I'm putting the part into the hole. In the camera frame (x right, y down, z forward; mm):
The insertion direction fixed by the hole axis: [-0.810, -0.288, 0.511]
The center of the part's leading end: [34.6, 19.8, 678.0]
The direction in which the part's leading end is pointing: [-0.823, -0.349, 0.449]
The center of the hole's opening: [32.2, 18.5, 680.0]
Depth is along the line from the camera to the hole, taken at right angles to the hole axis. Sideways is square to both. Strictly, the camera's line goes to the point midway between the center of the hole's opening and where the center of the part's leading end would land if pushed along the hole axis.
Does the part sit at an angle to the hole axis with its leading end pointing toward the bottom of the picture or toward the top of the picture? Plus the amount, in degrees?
Up, 3 deg
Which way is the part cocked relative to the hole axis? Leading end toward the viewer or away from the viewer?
Toward
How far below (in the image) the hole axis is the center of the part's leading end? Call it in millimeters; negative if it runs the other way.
0.4
